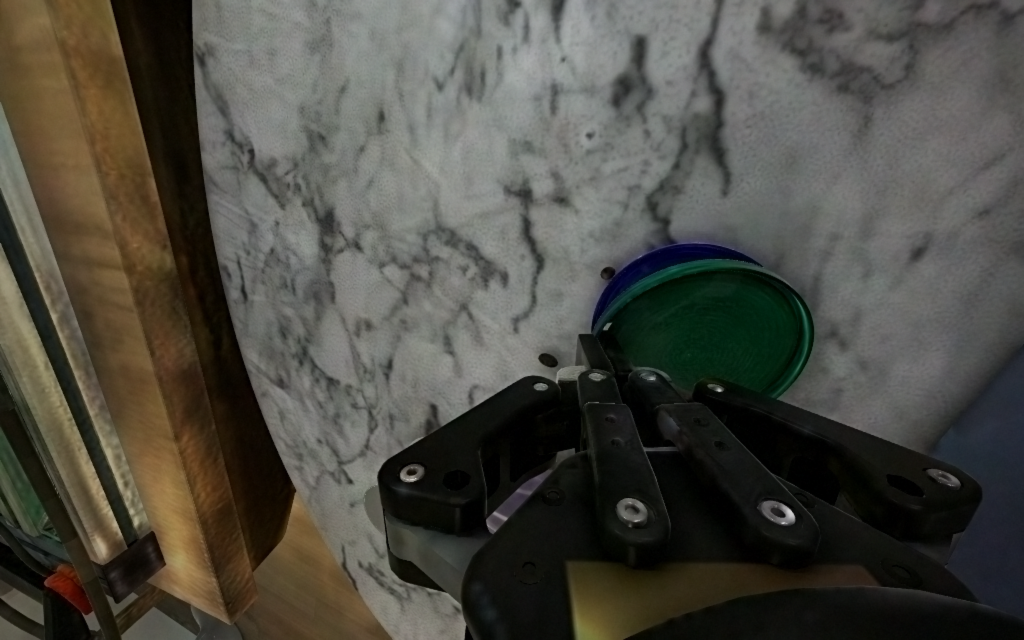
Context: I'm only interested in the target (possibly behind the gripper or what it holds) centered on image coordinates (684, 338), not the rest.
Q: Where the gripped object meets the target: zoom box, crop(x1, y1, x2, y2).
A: crop(530, 210, 860, 540)
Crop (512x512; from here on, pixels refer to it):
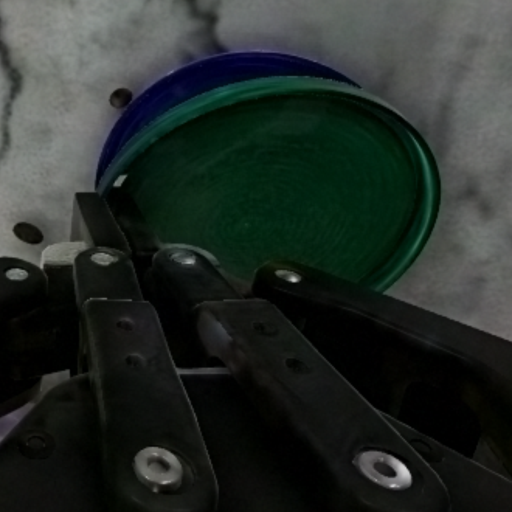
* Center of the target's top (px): (240, 198)
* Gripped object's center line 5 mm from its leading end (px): (251, 231)
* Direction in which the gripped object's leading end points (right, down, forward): [0.10, -0.57, 0.82]
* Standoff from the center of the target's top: 19.1 mm
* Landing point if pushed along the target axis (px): (241, 194)
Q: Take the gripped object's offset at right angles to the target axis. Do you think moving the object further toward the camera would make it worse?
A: Yes
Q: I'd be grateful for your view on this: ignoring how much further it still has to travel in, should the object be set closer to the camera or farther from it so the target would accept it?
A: farther
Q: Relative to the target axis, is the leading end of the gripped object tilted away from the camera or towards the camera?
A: Towards
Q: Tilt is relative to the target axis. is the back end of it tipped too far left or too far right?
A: right
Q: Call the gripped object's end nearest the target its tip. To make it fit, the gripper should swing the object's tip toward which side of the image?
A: Right
